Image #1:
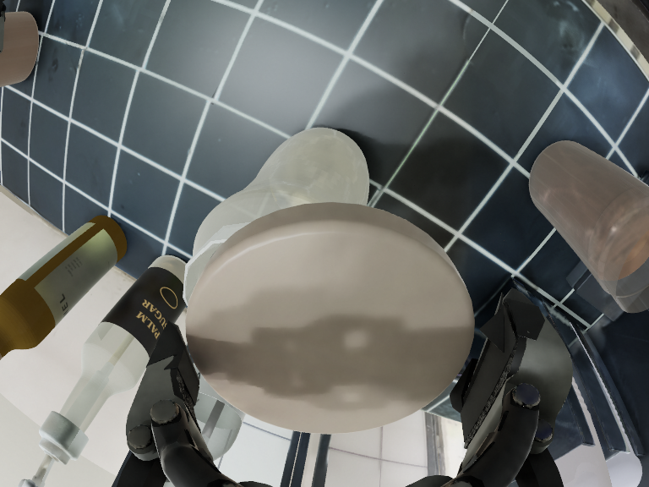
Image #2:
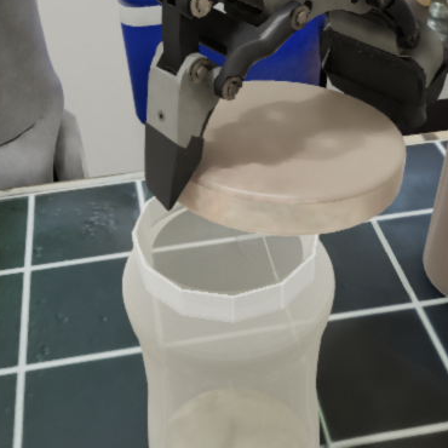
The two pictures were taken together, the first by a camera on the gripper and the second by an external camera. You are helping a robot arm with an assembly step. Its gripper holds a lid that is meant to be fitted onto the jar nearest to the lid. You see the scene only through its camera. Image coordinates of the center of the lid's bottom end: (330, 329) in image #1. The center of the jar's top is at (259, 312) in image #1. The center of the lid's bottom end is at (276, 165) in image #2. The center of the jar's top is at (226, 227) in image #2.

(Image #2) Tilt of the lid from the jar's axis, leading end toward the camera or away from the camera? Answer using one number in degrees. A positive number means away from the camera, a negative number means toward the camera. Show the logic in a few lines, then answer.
If it were straight, the lid would be seen about 53° from end-on
It's seen about 60° from end-on
Its back end leans 60 - 53 = 7° away from the camera, so its leading end points toward the camera
Final answer: -7
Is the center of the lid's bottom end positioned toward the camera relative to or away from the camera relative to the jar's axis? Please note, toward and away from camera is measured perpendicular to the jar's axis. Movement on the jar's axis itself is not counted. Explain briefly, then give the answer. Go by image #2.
Image #2: leading end at (276, 165), jar at (226, 227)
Image #1: leading end at (330, 329), jar at (259, 312)
Let g be the gap along the axis, d the offset away from image #2's camera, and s the offset to the right in image #2
s ≈ 21.5 mm
In image #2 it looks 26.0 mm out along the axis: 0.74 g + 0.67 d - 0.03 s = 26.0
In image #1 it looks -4.4 mm out along the axis: 0.72 g - 0.67 d + 0.19 s = -4.4
Solving: g = 12.4 mm, d = 26.0 mm
Final answer: Away
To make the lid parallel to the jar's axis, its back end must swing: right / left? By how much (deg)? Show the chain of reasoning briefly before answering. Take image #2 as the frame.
Leading end at (276, 165)
10 mm back along its center line: (278, 145)
If it were straight, that would be at (276, 147)
The difference has a component of 1.4 px right
At about 2.34 px/mm, that's 1.4 / 2.34 = 0.6 mm
Its back end leans asin(0.6 / 10) = 3° that way, so its leading end points left
Final answer: Left, 3 deg
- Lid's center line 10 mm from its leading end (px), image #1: (330, 347)
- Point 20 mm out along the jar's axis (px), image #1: (246, 344)
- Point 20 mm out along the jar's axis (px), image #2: (224, 190)
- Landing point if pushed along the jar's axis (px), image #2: (275, 187)
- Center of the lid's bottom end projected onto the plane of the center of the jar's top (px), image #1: (333, 309)
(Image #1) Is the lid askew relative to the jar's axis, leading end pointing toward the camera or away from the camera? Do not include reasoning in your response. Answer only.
Away
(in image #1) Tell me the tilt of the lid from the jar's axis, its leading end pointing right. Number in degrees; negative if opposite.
-6
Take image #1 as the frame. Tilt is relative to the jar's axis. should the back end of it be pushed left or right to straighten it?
left
